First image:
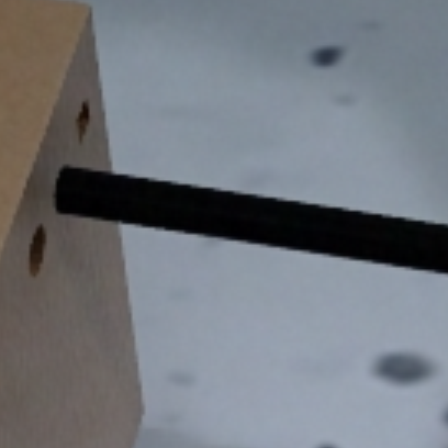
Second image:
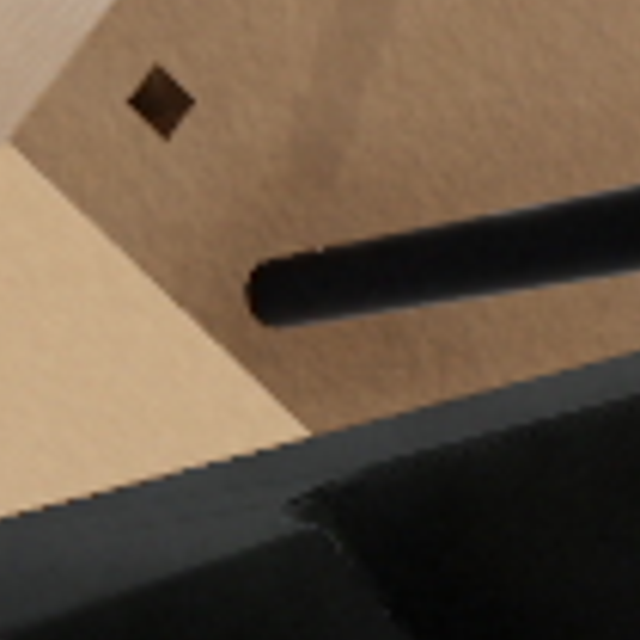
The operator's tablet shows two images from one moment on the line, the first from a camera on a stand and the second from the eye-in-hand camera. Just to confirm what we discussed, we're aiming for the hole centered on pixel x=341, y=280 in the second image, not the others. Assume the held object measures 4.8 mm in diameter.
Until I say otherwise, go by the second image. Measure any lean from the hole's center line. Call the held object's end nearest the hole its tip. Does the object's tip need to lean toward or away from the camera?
It needs to lean toward the camera.

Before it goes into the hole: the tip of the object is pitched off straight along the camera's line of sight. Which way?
Away from the lens

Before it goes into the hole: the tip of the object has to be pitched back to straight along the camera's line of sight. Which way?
Toward the lens

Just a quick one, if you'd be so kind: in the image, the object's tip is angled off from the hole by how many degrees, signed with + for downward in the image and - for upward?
-3°

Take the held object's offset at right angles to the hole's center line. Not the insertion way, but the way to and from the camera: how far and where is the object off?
6.8 mm too close to the camera
